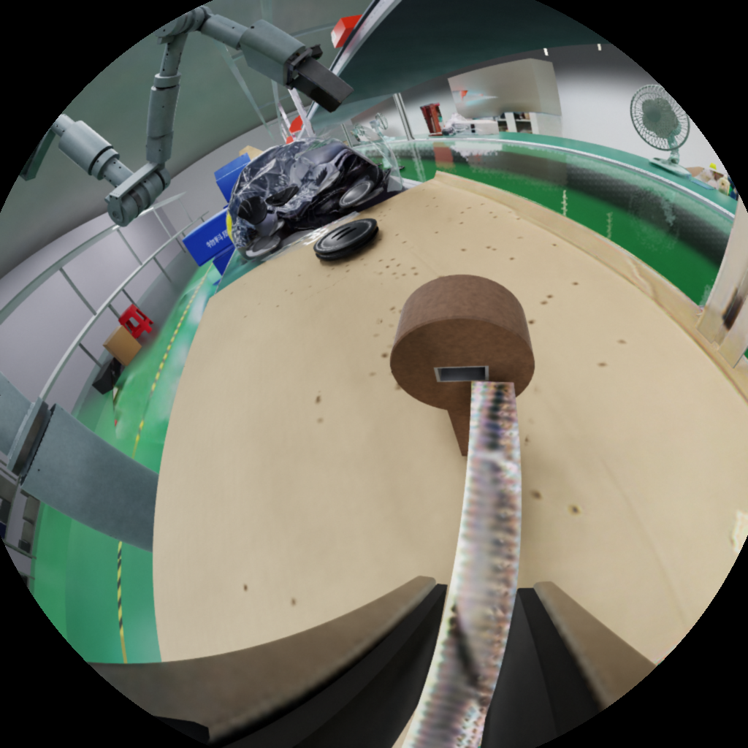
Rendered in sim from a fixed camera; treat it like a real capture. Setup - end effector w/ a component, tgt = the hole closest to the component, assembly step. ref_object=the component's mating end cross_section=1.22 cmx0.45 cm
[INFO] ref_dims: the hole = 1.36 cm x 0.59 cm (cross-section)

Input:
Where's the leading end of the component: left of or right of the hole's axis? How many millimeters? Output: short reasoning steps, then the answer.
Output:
Leading end at (492, 385), hole at (461, 374)
Gap along the axis ≈ 2.5 mm
Pushed straight in, it lands at (492, 378)
Its miss has a component of 30.5 px right
Scale that way ≈ 3.41 px/mm
Offset = 30.5 / 3.41 = 8.9 mm
Answer: right, 8.9 mm

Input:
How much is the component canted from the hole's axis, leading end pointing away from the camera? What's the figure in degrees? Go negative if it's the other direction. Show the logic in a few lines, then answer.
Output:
If it were straight, the component would be seen about 54° from end-on
It's seen about 49° from end-on
Its tail end leans 54 - 49 = 5° towards the camera, so its leading end points away from the camera
Answer: 5
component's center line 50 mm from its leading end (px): (482, 575)
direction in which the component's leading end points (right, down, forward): [0.24, -0.73, 0.64]
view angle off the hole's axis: 52 degrees
